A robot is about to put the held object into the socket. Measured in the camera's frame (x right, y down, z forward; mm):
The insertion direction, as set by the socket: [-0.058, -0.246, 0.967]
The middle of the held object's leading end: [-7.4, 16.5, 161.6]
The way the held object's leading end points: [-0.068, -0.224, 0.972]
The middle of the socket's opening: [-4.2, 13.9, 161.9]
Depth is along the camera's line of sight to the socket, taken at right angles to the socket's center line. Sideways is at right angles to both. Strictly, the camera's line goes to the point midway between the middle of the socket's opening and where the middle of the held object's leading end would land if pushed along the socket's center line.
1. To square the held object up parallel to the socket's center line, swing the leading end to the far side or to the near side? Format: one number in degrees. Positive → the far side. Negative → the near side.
-1

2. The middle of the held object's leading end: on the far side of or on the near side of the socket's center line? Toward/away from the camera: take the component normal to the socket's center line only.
Far side

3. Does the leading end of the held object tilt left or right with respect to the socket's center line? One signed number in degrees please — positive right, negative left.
-1

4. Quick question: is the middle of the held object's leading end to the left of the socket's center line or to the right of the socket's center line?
Left
